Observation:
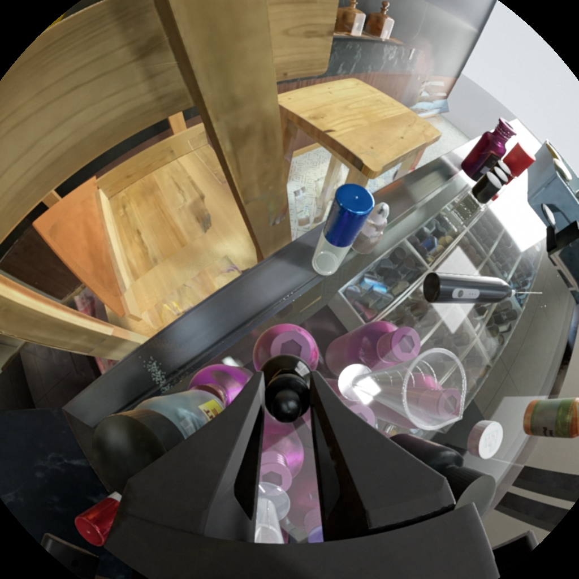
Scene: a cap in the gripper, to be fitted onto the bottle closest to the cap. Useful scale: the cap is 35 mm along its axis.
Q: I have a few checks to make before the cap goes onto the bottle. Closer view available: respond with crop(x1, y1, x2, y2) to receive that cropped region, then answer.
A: crop(250, 340, 350, 440)
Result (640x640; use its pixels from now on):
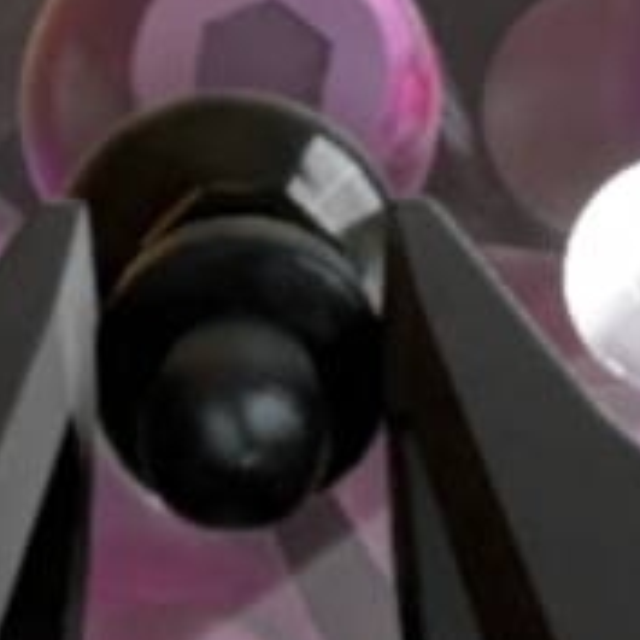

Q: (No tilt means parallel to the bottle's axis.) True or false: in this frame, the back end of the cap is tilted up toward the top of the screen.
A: False

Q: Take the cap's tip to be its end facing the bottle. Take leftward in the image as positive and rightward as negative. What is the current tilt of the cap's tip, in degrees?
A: -4°

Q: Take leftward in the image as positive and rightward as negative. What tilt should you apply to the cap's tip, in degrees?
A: 4°

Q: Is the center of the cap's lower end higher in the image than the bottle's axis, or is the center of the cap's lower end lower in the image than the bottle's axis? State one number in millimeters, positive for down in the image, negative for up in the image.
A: 4.9

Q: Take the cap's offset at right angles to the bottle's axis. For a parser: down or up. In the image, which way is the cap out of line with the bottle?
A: down
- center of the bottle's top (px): (244, 287)
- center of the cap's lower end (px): (240, 349)
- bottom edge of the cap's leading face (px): (240, 479)
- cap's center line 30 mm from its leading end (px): (234, 446)
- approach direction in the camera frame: [-0.06, 0.32, 0.95]
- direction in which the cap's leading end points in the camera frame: [0.01, 0.22, 0.98]
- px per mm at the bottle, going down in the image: 12.2

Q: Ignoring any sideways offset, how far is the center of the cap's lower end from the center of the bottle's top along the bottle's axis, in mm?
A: Unclear when looking along the axis: probably 0 to 7 mm. A side view would help.
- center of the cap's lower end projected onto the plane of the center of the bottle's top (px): (239, 347)
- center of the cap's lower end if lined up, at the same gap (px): (245, 288)
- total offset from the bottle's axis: 4.9 mm
